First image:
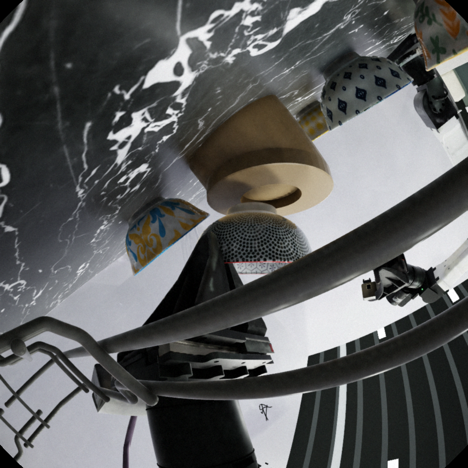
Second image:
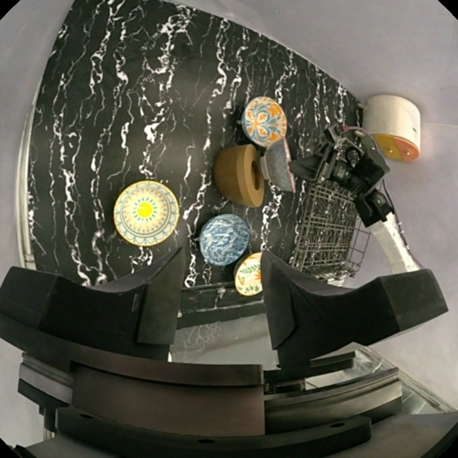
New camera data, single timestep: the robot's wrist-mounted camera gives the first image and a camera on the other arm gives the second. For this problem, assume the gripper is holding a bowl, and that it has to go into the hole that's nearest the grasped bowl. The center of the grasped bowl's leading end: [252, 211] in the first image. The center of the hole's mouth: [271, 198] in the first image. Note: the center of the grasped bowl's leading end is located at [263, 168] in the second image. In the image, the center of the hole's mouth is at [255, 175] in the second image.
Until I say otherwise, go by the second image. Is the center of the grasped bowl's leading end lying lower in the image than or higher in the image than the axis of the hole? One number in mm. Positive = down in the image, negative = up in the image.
-12.7
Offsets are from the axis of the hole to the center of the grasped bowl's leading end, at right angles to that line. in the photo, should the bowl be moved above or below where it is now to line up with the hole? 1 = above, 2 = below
2
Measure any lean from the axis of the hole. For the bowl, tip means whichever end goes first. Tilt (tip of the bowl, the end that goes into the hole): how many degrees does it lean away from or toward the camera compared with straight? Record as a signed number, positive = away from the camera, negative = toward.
-3.0°
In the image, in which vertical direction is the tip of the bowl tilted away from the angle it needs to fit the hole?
Down
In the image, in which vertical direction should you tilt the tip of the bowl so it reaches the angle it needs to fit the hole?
Up
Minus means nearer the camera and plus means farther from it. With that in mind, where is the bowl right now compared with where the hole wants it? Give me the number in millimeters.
+17.6 mm
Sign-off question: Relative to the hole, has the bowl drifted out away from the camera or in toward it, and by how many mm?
Out away from the camera, 17.6 mm
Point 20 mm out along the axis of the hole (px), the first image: [273, 216]
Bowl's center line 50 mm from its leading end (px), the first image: [252, 261]
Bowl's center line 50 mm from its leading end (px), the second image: [286, 164]
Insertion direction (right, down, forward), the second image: [-0.91, 0.03, 0.42]
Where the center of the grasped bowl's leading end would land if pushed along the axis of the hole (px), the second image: [257, 169]
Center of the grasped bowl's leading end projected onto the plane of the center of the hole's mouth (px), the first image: [250, 198]
